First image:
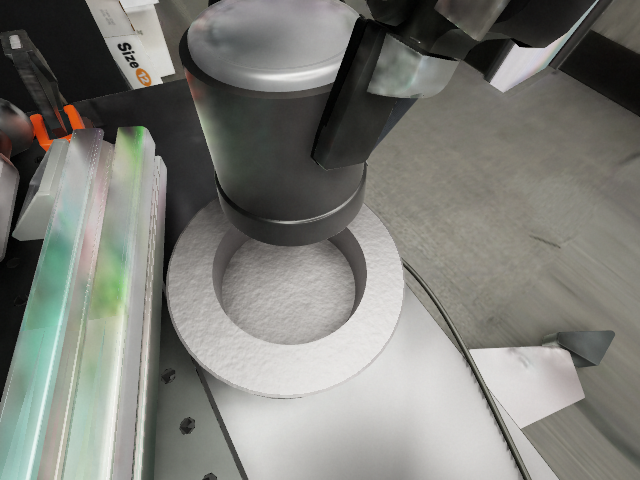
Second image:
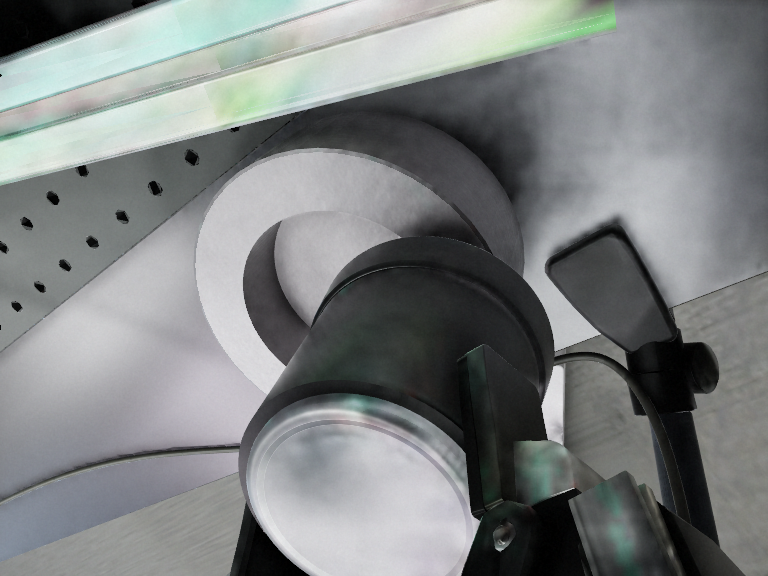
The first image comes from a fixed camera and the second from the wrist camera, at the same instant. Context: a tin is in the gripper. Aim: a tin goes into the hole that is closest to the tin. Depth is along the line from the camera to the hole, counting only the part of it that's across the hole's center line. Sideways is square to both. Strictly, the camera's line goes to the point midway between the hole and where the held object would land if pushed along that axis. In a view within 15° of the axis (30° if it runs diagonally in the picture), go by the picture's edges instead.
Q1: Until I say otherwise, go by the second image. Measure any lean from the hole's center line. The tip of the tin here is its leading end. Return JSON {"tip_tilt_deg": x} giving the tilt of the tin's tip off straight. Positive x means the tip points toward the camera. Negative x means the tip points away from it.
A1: {"tip_tilt_deg": -6}
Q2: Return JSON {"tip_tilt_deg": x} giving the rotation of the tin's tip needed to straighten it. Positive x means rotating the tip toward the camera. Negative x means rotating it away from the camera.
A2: {"tip_tilt_deg": 6}
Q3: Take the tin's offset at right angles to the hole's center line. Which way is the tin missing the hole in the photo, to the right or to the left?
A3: It's missing it to the right.
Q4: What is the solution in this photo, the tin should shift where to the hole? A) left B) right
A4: A
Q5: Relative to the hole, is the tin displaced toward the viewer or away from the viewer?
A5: Toward the viewer
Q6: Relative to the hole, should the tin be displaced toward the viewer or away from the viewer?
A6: Away from the viewer
